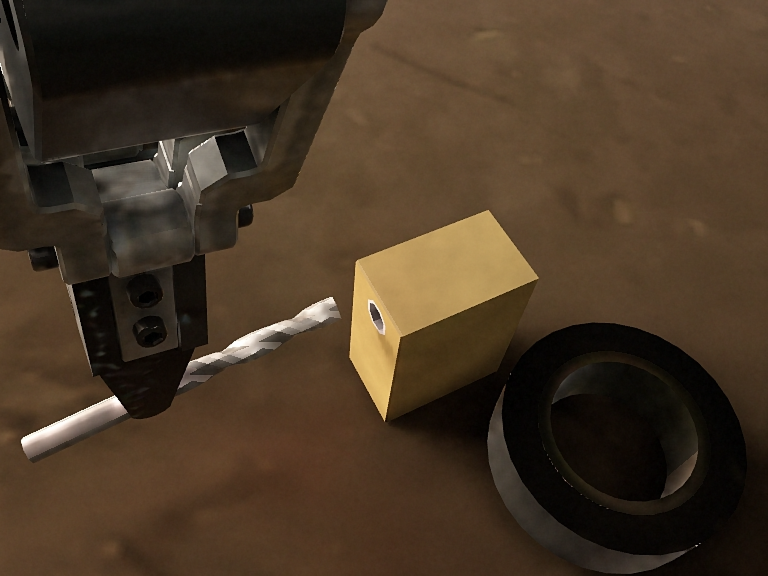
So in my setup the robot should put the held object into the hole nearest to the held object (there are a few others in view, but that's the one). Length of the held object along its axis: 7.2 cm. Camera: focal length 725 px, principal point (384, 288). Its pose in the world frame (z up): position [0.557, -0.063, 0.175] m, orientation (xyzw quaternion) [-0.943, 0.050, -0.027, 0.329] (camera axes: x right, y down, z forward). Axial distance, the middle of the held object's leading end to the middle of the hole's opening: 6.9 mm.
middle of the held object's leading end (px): (336, 307)
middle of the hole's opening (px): (376, 317)
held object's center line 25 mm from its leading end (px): (235, 354)
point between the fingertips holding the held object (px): (147, 407)
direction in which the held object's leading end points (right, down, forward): [0.88, -0.41, 0.23]
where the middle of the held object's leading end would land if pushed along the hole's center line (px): (362, 297)
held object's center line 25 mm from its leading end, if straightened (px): (233, 348)
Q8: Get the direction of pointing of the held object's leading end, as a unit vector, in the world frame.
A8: [0.93, 0.36, 0.10]
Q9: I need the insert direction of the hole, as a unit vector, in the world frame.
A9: [0.93, 0.37, 0.00]
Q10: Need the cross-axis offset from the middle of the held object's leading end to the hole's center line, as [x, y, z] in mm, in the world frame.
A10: [2.5, -6.4, 0.4]
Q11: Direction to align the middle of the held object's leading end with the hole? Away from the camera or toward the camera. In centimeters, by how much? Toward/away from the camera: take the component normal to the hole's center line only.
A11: 0.42 cm toward
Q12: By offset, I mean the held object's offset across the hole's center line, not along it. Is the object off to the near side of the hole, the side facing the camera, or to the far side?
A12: far
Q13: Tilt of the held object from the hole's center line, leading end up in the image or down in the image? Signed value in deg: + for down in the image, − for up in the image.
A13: -3
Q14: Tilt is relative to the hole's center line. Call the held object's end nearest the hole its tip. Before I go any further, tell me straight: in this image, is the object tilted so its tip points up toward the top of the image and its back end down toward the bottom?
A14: Yes
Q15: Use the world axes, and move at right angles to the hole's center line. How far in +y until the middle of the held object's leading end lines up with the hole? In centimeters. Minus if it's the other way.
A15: -0.64
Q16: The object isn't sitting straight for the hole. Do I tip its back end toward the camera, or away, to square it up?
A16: Toward
